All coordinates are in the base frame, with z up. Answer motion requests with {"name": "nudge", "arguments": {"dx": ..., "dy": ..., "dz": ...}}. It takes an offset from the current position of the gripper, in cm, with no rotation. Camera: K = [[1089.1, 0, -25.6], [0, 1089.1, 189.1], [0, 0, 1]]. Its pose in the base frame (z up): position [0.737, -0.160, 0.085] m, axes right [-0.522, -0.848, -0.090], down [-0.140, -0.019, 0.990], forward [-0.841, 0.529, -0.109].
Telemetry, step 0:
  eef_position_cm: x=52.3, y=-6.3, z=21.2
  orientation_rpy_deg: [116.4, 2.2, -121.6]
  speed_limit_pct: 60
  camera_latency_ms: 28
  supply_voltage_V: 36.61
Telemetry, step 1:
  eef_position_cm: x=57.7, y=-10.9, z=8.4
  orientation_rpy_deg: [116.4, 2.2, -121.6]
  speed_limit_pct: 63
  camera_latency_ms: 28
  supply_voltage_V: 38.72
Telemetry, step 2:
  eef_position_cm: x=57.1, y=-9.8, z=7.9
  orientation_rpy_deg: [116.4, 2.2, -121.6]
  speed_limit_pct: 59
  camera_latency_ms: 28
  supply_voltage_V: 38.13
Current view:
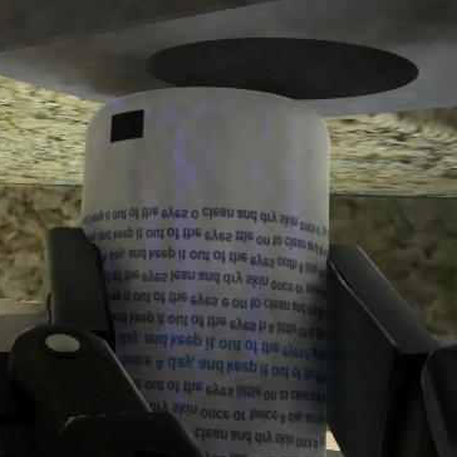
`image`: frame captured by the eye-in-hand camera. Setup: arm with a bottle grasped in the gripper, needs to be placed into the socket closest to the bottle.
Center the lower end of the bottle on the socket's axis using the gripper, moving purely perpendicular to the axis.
{"name": "nudge", "arguments": {"dx": 0.9, "dy": -1.4, "dz": 0.0}}
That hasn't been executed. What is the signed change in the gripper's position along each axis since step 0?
x=4.8, y=-3.5, z=-13.3
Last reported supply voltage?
38.13 V
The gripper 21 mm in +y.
{"name": "nudge", "arguments": {"dx": 0.0, "dy": 2.1, "dz": 0.0}}
